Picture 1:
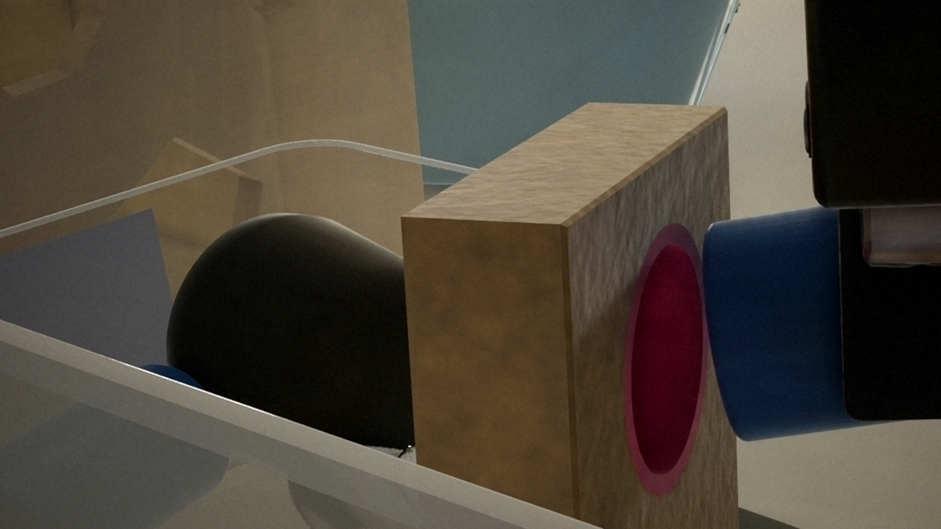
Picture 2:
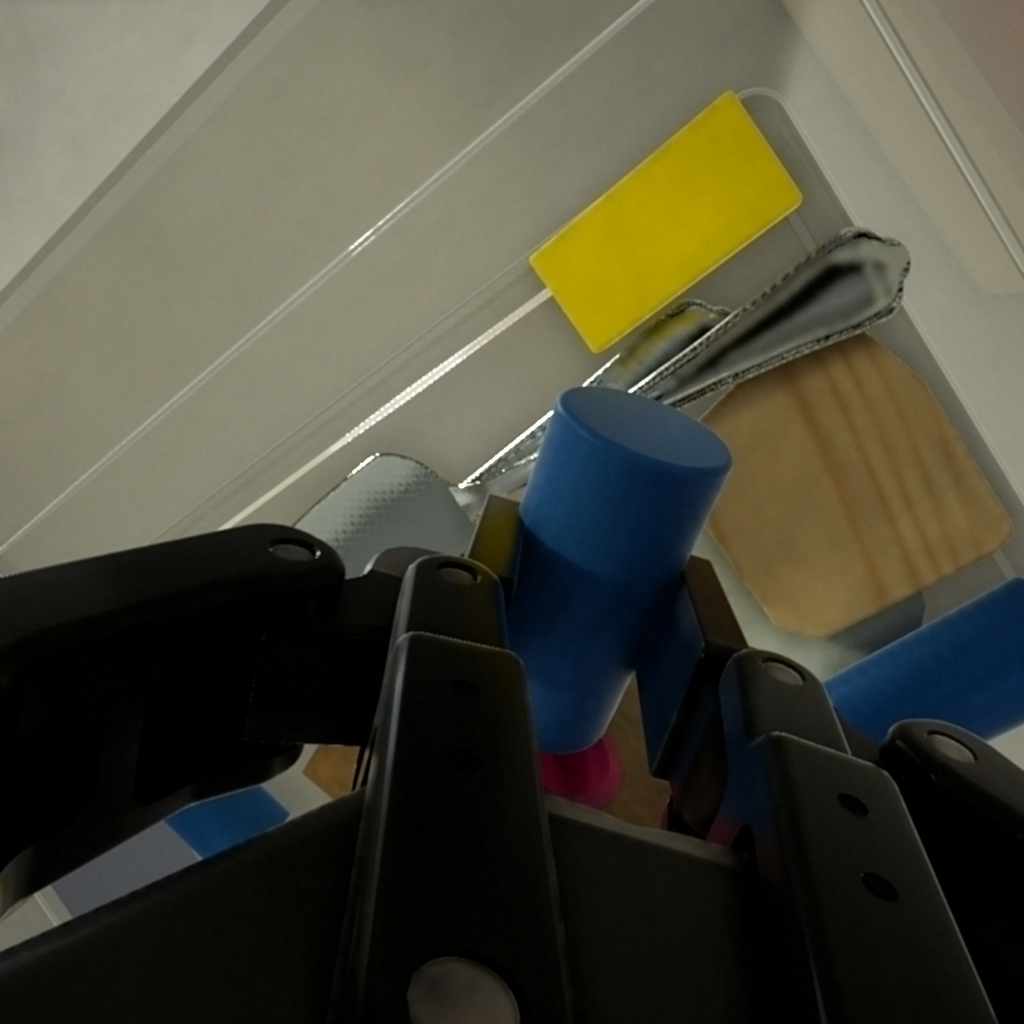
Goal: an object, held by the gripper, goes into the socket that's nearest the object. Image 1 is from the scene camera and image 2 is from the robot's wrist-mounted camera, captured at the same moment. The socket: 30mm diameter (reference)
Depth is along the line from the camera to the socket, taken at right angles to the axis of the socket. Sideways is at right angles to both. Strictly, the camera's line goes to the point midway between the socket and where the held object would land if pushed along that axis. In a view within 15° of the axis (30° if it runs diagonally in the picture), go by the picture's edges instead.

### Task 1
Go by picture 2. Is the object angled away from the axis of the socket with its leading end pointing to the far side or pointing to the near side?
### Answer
Far side
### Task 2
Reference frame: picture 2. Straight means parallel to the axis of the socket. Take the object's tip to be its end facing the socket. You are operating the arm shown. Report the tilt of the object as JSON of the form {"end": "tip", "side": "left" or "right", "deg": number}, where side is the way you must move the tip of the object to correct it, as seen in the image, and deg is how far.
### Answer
{"end": "tip", "side": "left", "deg": 10}
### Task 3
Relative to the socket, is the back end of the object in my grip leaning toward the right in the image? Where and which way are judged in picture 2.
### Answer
No
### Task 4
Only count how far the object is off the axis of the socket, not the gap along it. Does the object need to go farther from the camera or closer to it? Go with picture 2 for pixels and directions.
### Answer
Farther from the camera, by 2.5 mm.
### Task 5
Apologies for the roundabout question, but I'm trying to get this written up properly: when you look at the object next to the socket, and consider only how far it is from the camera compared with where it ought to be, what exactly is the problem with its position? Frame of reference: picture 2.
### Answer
It's too close to the camera
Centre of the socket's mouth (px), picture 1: (668, 359)
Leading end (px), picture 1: (723, 332)
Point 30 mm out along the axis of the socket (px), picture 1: (899, 375)
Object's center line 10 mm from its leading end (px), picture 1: (800, 321)
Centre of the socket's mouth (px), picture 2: (543, 730)
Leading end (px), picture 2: (534, 697)
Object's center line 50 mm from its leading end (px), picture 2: (629, 466)
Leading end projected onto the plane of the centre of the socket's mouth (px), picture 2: (518, 718)
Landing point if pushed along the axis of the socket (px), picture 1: (680, 330)
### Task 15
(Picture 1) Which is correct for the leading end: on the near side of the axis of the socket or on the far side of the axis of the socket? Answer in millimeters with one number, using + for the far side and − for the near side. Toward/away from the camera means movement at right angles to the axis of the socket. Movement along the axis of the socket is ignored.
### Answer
4.1
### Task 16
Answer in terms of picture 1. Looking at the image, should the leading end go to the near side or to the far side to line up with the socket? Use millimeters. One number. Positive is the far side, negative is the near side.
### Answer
-4.1
